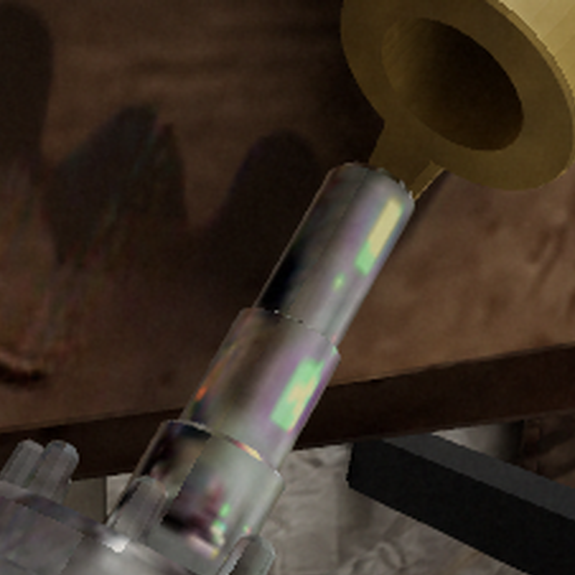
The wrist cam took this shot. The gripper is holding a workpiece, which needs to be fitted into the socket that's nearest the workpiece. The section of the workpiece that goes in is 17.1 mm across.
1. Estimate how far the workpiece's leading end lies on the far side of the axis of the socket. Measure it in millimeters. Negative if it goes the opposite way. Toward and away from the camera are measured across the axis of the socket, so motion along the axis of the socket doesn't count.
8.6
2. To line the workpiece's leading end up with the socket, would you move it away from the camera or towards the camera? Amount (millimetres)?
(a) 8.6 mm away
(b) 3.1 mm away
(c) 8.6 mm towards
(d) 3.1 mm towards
c
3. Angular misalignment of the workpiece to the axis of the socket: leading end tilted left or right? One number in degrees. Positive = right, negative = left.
-14
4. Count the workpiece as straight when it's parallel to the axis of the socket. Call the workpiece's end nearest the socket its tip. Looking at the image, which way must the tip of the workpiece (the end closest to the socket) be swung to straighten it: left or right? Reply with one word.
right
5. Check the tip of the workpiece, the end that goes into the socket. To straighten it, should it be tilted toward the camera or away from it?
Toward the camera
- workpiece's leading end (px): (374, 185)
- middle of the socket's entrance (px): (449, 87)
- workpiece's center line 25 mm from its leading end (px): (274, 364)
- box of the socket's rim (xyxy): [381, 17, 522, 151]
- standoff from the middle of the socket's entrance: 10.0 mm
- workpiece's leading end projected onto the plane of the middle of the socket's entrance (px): (431, 124)
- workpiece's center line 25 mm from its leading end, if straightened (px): (233, 338)
